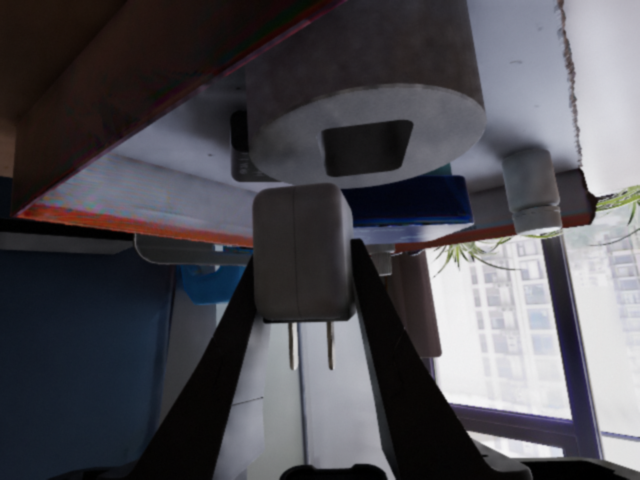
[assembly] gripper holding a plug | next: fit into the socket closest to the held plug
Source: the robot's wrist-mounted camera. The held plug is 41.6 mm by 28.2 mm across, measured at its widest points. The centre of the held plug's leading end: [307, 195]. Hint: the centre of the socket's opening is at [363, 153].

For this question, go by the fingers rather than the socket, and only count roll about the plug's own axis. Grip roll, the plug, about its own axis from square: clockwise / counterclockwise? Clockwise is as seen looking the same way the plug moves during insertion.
Counterclockwise
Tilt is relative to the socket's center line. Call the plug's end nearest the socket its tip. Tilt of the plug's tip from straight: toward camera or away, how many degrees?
Toward, 2.9°
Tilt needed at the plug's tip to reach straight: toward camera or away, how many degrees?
Away, 2.9°
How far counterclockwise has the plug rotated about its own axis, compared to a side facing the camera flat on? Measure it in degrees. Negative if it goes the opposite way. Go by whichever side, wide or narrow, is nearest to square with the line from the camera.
+12.2
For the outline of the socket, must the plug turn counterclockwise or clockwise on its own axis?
Clockwise
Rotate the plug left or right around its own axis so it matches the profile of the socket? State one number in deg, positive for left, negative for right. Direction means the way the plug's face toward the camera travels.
-4.6
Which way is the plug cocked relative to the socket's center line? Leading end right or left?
Right
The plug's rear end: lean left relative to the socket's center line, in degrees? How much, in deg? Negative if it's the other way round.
+1.8
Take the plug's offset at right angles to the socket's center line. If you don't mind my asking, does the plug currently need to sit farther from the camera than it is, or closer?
farther
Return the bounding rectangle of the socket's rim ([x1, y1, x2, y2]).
[314, 117, 415, 178]
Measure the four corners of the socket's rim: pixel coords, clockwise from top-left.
[314, 130], [415, 117], [400, 169], [327, 178]
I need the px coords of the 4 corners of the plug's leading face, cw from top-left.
[254, 186], [335, 178], [348, 203], [286, 208]
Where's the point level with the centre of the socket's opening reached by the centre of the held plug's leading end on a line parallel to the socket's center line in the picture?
[304, 156]
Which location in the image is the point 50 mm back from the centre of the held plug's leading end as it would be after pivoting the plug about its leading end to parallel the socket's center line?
[317, 341]
